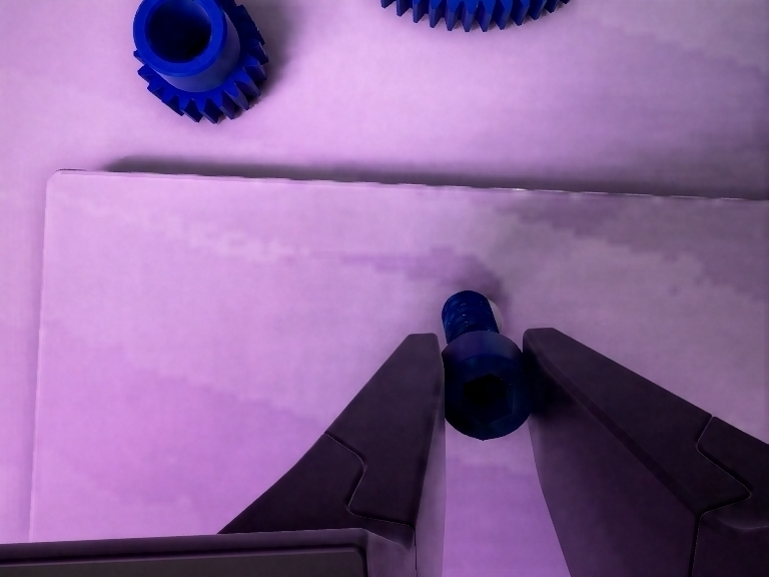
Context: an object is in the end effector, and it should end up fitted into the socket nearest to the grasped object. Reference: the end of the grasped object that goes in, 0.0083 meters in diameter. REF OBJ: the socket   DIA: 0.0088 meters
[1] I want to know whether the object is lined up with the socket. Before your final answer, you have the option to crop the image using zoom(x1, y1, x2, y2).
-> zoom(340, 200, 580, 440)
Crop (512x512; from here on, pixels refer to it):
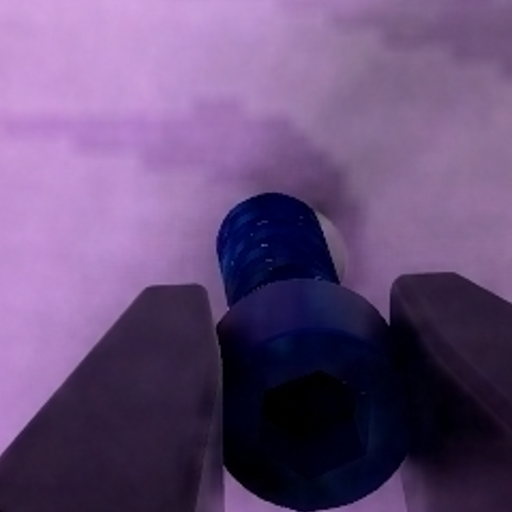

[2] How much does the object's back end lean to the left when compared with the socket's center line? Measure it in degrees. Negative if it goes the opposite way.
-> -2

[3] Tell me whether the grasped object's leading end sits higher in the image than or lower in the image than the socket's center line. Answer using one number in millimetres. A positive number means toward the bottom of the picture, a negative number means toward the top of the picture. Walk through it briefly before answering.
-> Leading end at (268, 239), socket at (287, 260)
Gap along the axis ≈ 3.3 mm
Pushed straight in, it lands at (266, 238)
Its miss has a component of 22.5 px toward the top of the picture
Scale that way ≈ 12.67 px/mm
Offset = 22.5 / 12.67 = 1.8 mm
=> -1.8

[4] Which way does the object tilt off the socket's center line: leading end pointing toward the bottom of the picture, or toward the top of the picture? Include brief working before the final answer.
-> Leading end at (268, 239)
20 mm back along its center line: (296, 359)
If it were straight, that would be at (290, 247)
The difference has a component of 113.5 px toward the bottom of the picture
At about 15.24 px/mm, that's 113.5 / 15.24 = 7.4 mm
Its back end leans asin(7.4 / 20) = 22° that way, so its leading end points toward the top of the picture
=> Up
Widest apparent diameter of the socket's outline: 115 px
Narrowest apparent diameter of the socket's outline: 112 px
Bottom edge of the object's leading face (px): (266, 288)
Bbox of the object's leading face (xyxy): [214, 189, 323, 288]
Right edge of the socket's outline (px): (344, 261)
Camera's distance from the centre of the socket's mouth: 13.5 cm
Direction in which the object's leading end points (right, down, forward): [0.00, -0.37, 0.93]
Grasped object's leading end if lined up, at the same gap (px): (290, 262)
